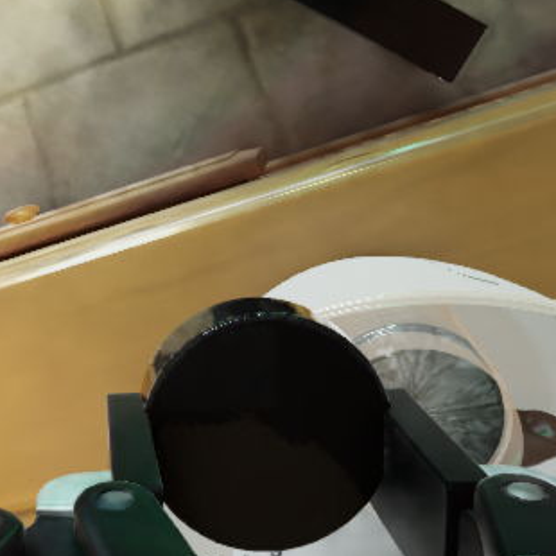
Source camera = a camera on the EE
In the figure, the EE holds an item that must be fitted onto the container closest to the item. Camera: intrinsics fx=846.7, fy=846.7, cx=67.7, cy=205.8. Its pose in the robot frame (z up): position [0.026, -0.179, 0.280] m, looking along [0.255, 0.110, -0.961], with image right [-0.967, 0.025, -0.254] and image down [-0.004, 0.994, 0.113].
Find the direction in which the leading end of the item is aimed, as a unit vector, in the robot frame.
[0.23, -0.03, -0.97]

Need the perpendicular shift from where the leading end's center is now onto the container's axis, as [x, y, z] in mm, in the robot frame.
[-33.6, 14.0, 0.0]

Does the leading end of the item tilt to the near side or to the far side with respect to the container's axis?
near side

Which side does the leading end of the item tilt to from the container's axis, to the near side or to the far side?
near side

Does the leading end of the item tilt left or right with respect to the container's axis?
left

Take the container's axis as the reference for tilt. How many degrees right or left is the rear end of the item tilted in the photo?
13.0° right.

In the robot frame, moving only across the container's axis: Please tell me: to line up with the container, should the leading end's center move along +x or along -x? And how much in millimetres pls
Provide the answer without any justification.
-x, 33.6 mm

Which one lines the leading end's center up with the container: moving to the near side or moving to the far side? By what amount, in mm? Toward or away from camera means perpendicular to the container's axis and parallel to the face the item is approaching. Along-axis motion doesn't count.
far side, 19.0 mm
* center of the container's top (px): x=411, y=416
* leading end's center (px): x=254, y=410
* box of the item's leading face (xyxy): [137, 296, 371, 519]
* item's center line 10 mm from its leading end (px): x=265, y=431
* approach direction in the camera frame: [0.25, -0.11, 0.96]
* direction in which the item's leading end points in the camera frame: [0.02, -0.14, 0.99]
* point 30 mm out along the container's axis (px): x=432, y=469
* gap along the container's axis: 41.8 mm
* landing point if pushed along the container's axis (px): x=261, y=350
